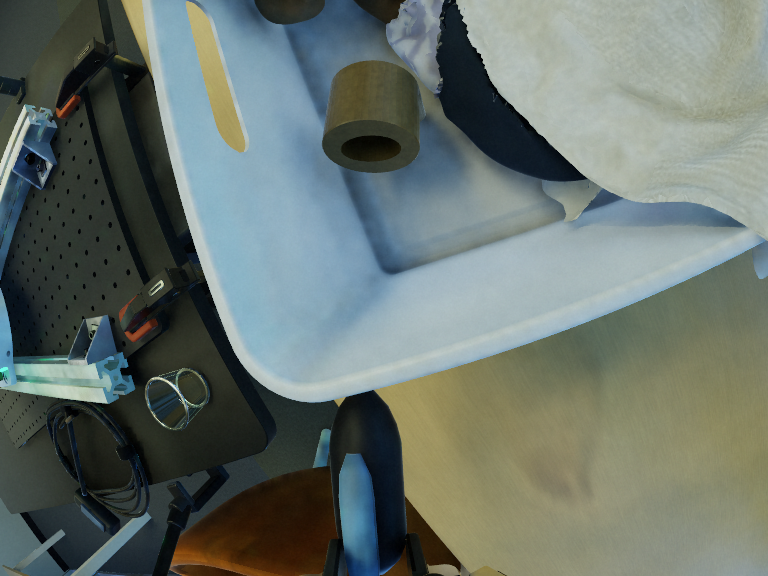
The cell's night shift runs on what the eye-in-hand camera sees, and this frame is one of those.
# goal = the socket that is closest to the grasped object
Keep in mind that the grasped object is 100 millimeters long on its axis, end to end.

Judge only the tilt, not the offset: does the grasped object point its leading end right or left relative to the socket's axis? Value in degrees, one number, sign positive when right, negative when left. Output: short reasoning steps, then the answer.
Leading end at [361, 388]
50 mm back along its center line: [368, 493]
If it were straight, that would be at [358, 493]
The difference has a component of 10.6 px right
At about 2.17 px/mm, that's 10.6 / 2.17 = 4.9 mm
Its tail end leans asin(4.9 / 50) = 6° that way, so its leading end points left
Answer: -6

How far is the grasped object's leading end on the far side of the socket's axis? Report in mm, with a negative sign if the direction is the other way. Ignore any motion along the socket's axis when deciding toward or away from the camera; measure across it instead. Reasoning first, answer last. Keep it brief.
Leading end at [361, 388], socket at [370, 149]
Gap along the axis ≈ 121.0 mm
Pushed straight in, it lands at [373, 152]
Its miss has a component of 3.1 px away from the camera
Scale that way ≈ 1.02 px/mm
Offset = 3.1 / 1.02 = 3.0 mm
Answer: 3.0

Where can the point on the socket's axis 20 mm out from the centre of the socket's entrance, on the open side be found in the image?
[368, 181]

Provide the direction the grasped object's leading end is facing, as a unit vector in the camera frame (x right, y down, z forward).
[-0.06, -0.98, 0.21]

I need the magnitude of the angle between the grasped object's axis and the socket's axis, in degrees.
6
